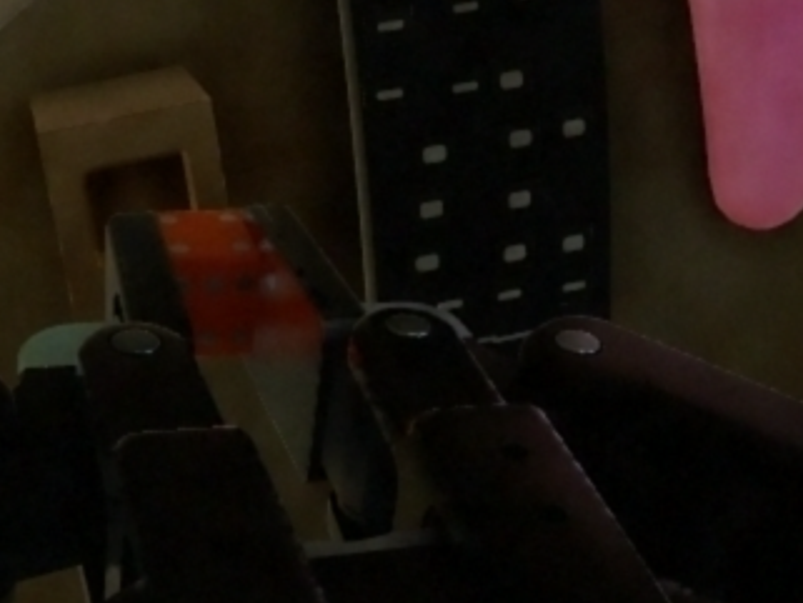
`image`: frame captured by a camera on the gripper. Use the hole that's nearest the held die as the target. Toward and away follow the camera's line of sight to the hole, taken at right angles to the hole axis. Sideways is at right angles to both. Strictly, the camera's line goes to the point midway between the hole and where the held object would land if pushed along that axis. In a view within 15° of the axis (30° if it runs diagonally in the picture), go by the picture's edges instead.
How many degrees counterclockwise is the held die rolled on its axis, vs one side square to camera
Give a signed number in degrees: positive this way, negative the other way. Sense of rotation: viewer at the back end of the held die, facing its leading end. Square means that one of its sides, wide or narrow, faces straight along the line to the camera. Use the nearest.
-22

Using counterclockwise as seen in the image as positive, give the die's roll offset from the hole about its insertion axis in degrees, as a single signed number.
-11

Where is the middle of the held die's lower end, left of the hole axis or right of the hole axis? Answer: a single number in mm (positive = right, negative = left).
3.5

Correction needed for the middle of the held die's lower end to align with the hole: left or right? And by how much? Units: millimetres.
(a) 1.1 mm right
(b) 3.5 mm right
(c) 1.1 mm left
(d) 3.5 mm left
d

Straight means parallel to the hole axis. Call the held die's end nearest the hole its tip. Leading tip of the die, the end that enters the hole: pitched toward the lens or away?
Toward the lens

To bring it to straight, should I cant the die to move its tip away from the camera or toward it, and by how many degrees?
Tip away from the camera, 9°
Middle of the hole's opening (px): (143, 210)
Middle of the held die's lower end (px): (189, 255)
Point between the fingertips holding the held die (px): (194, 272)
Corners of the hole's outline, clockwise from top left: (79, 169), (187, 147), (204, 250), (99, 272)
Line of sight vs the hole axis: 19°
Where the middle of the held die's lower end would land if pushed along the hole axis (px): (162, 201)
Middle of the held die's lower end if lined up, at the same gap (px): (167, 265)
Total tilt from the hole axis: 10°
